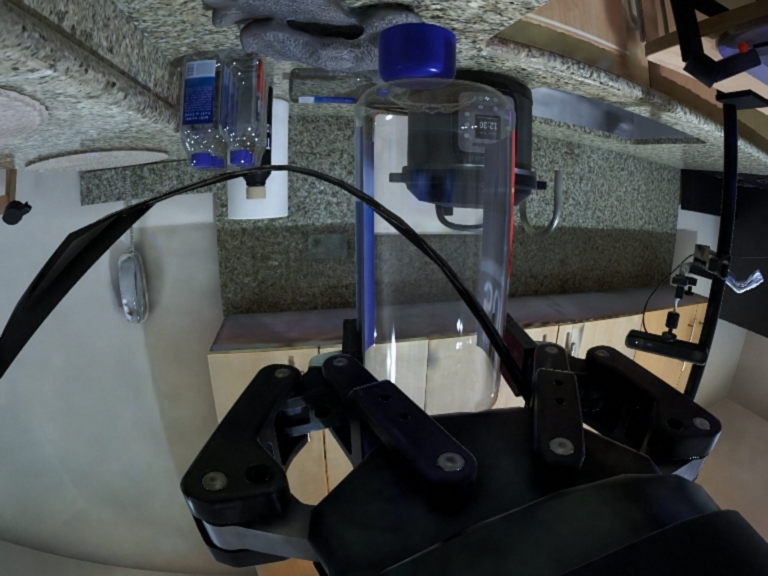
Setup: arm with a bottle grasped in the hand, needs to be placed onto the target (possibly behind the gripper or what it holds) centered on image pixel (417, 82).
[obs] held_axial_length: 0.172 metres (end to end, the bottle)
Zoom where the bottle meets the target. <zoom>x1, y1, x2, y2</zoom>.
<zoom>230, 0, 560, 330</zoom>
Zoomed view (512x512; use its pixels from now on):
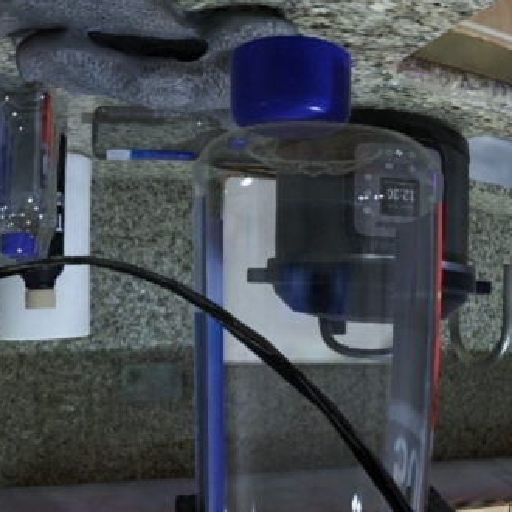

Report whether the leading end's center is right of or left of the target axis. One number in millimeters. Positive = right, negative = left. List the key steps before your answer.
Leading end at [314, 144], target at [290, 127]
Gap along the axis ≈ 3.0 mm
Pushed straight on, it lands at [314, 133]
Its miss has a component of 24.2 px right
Scale that way ≈ 3.86 px/mm
Offset = 24.2 / 3.86 = 6.3 mm
=> 6.3

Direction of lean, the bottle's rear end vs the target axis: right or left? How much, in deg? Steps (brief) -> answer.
Leading end at [314, 144]
50 mm back along its center line: [314, 329]
If it were straight, that would be at [311, 329]
The difference has a component of 2.7 px right
At about 3.78 px/mm, that's 2.7 / 3.78 = 0.7 mm
Its rear end leans asin(0.7 / 50) = 1° that way, so its leading end points left
=> right, 1°
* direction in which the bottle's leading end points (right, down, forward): [0.00, -0.97, -0.25]
